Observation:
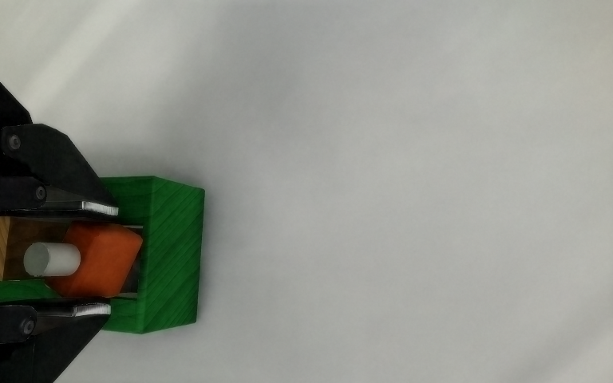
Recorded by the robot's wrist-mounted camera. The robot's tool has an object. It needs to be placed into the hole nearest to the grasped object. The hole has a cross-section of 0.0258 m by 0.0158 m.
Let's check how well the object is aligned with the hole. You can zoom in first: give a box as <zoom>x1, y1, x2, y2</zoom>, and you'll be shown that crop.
<zoom>0, 170, 170, 340</zoom>
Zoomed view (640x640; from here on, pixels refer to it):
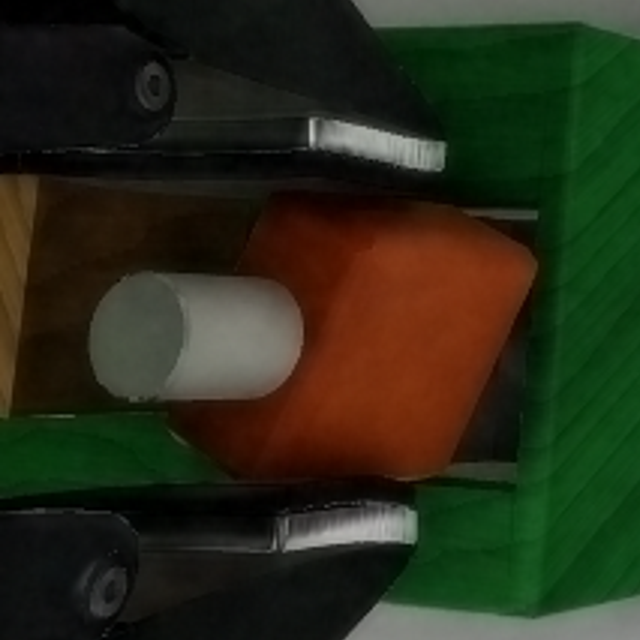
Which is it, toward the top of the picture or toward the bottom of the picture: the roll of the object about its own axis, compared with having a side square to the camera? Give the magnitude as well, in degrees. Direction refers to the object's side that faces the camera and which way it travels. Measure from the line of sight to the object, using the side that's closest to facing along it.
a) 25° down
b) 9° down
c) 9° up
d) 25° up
a
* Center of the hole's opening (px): (454, 341)
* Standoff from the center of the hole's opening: 0.6 mm
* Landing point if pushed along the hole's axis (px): (455, 340)
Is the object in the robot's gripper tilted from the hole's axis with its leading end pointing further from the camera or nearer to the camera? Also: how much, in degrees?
3° further
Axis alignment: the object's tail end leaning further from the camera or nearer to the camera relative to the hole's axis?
Nearer
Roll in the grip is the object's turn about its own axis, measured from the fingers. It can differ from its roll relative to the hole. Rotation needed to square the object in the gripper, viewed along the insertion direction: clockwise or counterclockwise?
Counterclockwise
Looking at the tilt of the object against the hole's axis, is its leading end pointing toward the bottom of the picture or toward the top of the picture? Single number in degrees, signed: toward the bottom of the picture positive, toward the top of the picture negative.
0
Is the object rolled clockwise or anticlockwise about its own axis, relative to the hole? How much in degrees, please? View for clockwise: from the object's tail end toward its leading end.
24° clockwise
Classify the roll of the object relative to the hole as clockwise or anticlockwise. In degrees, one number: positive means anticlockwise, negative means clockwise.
-24
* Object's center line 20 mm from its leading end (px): (293, 338)
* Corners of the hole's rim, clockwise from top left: (400, 203), (536, 205), (512, 486), (374, 475)
